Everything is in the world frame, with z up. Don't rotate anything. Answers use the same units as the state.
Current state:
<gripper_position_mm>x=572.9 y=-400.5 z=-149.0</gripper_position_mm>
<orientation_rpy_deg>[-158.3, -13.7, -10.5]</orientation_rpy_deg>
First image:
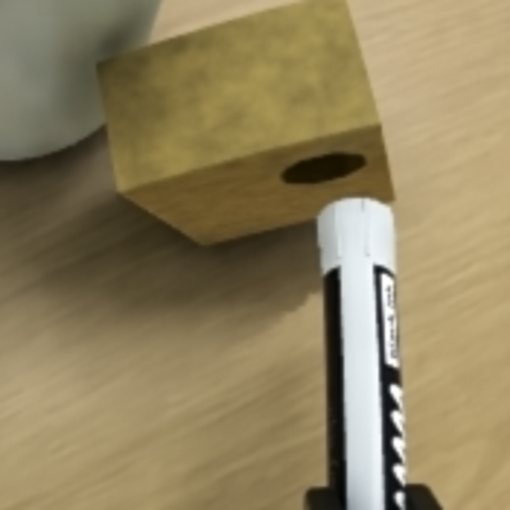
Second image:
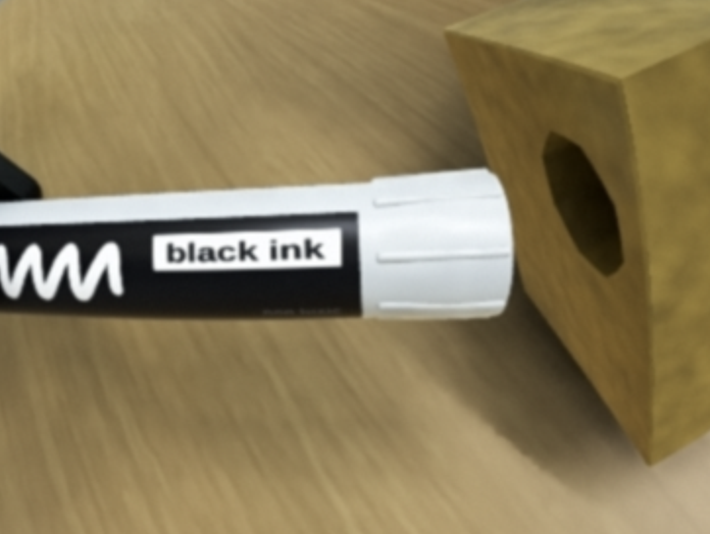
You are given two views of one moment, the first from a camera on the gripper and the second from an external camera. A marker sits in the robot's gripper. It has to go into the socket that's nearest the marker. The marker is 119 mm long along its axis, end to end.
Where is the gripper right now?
x=572.9 y=-400.5 z=-149.0

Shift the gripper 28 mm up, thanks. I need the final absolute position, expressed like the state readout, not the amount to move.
x=572.9 y=-400.5 z=-121.0
